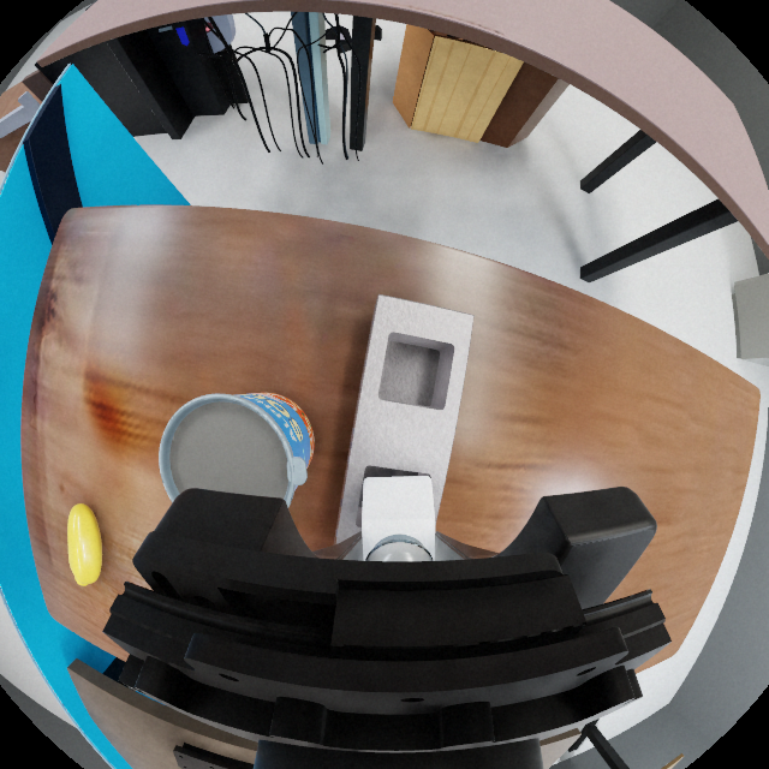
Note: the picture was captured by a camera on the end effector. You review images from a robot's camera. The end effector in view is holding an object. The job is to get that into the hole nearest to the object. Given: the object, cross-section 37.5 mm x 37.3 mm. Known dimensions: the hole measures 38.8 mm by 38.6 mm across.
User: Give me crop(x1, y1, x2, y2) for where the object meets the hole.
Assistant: crop(330, 450, 480, 600)
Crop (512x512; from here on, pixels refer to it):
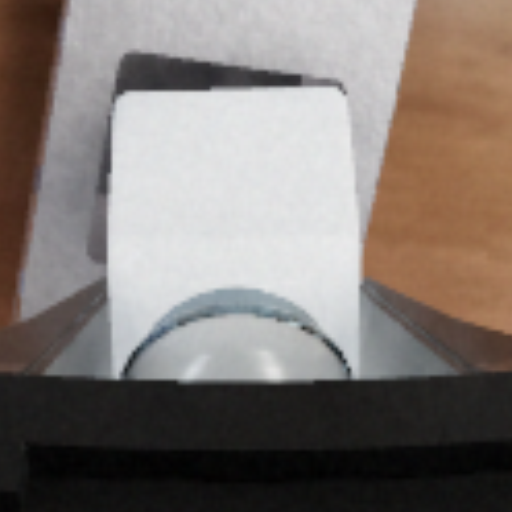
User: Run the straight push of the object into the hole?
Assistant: Not yet. Swing the object's back end 7 degrees right, pivoting on its leading end. Roll it 12 degrees clockwise, as seen from its back end. Shift the object 1.5 mm left and 2.7 mm toward the camera. Then push it straight in.
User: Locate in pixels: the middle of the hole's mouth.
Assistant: [216, 174]
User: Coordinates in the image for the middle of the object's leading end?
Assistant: [232, 192]
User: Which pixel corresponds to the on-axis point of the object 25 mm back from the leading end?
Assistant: [233, 256]
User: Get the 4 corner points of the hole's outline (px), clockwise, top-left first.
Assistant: [121, 48], [349, 81], [304, 287], [83, 261]
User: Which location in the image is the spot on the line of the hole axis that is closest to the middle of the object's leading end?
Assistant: [218, 181]
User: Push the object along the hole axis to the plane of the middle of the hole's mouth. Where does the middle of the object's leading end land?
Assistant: [229, 185]
